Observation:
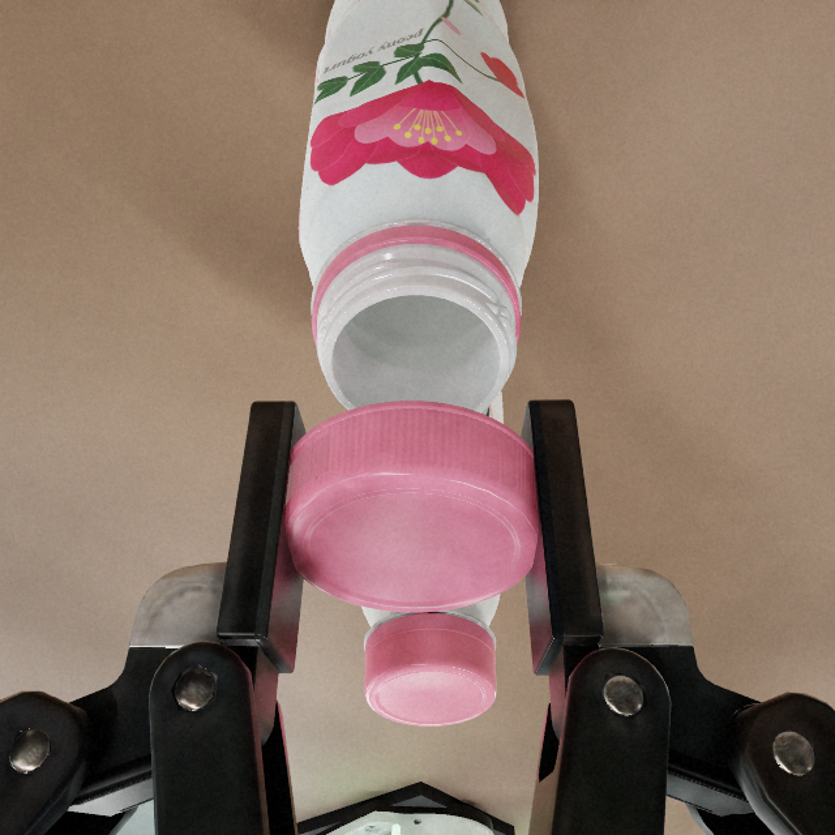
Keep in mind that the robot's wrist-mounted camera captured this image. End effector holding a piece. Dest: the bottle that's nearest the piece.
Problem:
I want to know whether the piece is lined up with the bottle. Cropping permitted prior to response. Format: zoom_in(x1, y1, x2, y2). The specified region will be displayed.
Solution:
zoom_in(160, 50, 680, 570)
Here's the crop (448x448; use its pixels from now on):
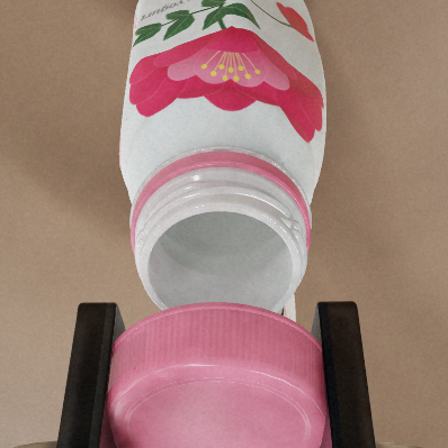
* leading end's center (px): (217,378)
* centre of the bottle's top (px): (220,272)
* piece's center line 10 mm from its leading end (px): (216,424)
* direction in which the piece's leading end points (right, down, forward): [0.01, -0.74, 0.67]
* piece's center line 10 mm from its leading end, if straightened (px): (217,421)
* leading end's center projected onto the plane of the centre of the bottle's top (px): (218,285)
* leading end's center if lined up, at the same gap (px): (220,365)

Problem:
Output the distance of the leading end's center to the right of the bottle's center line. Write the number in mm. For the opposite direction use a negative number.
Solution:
-0.5

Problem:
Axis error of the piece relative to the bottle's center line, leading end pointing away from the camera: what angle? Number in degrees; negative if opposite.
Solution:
-5

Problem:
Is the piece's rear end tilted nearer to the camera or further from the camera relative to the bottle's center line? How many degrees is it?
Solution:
further, 5°

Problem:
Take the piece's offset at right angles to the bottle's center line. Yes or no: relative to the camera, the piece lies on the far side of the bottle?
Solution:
Yes
